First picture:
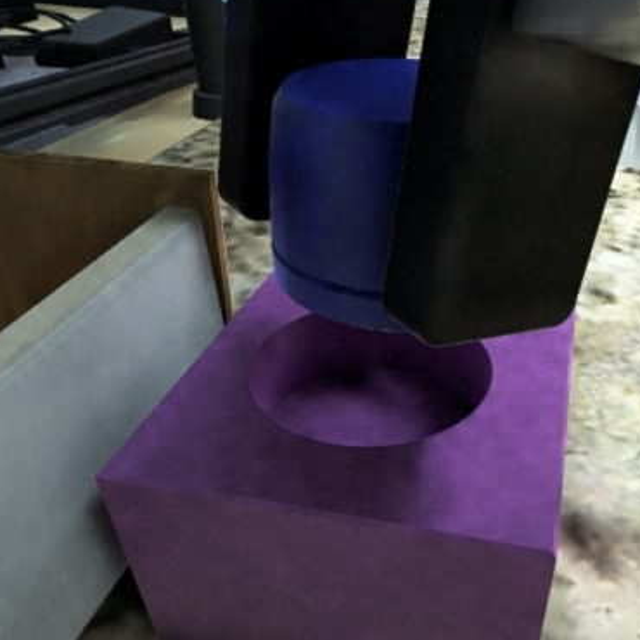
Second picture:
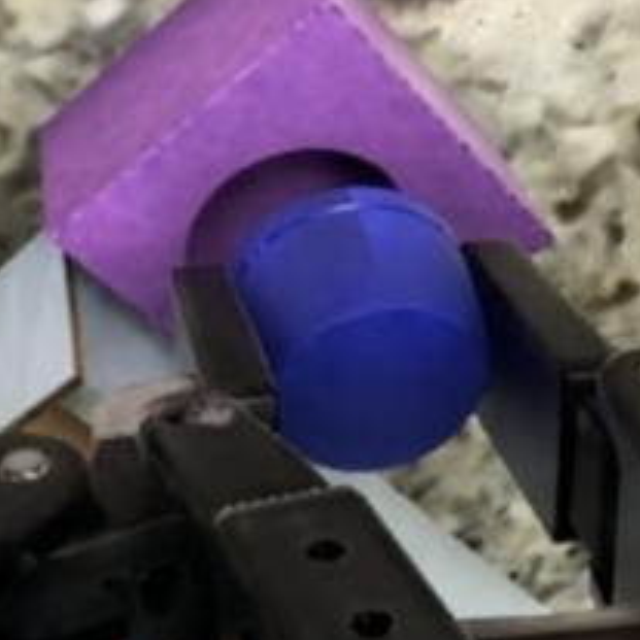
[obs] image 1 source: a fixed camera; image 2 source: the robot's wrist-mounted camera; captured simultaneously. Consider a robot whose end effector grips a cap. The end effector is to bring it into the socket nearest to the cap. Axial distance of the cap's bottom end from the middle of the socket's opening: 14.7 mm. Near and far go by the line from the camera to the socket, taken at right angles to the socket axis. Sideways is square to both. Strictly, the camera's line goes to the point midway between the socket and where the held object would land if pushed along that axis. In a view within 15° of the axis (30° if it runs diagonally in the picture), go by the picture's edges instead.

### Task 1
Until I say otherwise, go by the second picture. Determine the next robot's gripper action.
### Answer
Move the cap 0.0033 m to the left and 0.0031 m further from the camera. Then guide it straight in.
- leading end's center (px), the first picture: [405, 267]
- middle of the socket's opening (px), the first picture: [372, 364]
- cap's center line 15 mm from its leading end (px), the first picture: [405, 147]
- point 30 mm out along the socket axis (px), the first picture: [364, 145]
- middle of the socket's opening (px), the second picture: [299, 248]
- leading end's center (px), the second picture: [338, 285]
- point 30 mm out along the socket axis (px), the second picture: [347, 385]
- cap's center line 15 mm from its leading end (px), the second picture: [366, 358]
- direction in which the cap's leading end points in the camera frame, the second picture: [-0.08, -0.53, 0.84]
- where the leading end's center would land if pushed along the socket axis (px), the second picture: [315, 223]
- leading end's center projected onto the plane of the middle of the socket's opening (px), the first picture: [405, 362]
